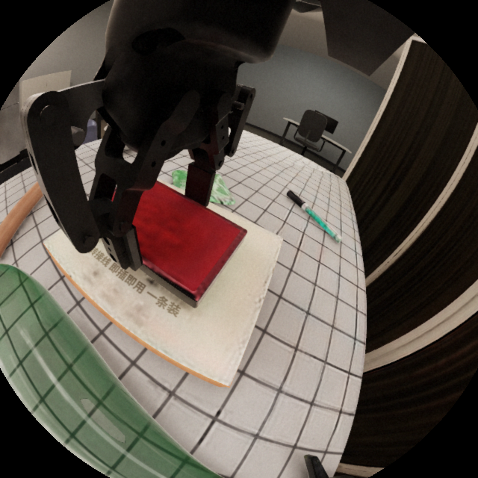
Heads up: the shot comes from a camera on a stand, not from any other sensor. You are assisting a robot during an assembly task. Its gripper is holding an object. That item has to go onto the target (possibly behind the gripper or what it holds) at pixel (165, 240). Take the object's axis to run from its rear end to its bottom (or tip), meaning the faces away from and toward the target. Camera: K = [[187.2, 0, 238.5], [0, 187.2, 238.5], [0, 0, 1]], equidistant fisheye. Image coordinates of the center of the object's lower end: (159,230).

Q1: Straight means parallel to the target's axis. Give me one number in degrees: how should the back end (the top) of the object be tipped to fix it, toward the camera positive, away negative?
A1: -3.8°
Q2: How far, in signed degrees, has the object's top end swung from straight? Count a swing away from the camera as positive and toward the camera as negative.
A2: -3.8°
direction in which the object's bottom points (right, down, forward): [-0.27, 0.64, 0.72]
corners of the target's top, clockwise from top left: (42,242), (147,173), (284,237), (231,388)
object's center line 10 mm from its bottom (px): (159,221)
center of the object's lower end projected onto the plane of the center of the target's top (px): (160,246)
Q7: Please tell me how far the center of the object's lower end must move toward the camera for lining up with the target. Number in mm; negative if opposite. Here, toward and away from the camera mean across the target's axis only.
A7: -7
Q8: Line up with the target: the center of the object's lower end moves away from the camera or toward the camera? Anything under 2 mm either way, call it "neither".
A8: away
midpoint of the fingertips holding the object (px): (166,228)
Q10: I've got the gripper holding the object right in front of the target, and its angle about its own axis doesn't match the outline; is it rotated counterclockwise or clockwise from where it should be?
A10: It's rotated 4.2° clockwise from where it should be.
